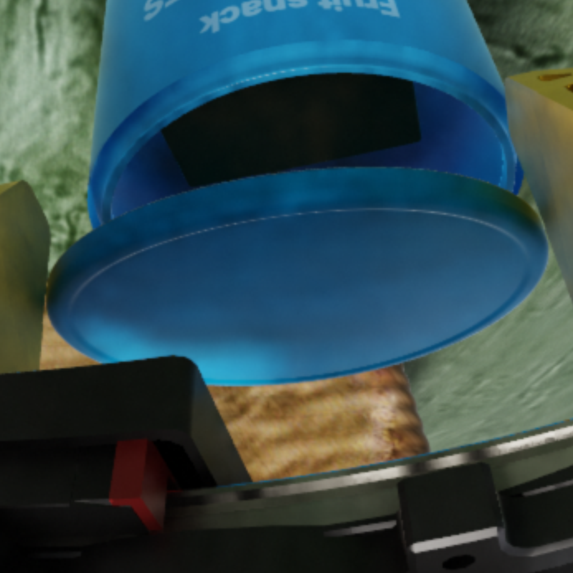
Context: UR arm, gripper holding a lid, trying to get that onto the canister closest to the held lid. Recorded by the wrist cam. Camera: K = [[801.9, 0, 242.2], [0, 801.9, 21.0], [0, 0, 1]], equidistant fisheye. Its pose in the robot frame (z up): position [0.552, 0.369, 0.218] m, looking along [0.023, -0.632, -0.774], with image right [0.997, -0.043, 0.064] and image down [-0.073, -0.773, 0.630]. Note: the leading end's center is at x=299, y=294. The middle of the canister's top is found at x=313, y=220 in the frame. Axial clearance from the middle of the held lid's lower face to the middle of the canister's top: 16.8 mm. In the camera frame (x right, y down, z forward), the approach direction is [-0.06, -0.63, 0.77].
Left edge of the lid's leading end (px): x=60, y=316
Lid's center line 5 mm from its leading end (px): x=302, y=316
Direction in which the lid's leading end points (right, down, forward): [-0.07, -0.75, 0.66]
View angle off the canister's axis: 54.0 degrees
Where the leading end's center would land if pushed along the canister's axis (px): x=291, y=228
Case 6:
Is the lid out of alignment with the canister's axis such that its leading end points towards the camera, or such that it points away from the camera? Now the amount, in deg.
Towards, 9.3 degrees
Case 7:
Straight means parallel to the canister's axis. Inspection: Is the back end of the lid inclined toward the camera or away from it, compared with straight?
The back end is inclined 9.3° away from the camera.
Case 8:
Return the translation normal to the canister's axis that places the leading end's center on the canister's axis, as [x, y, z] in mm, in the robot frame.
[4.8, 2.2, 0.0]
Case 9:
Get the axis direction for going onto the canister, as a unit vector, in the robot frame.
[0.00, 0.00, -1.00]
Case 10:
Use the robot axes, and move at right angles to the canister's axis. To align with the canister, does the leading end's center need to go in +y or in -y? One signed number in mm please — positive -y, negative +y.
-2.2
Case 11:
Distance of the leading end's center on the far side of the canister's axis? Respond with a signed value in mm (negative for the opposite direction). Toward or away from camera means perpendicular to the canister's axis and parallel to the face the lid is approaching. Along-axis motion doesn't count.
1.7
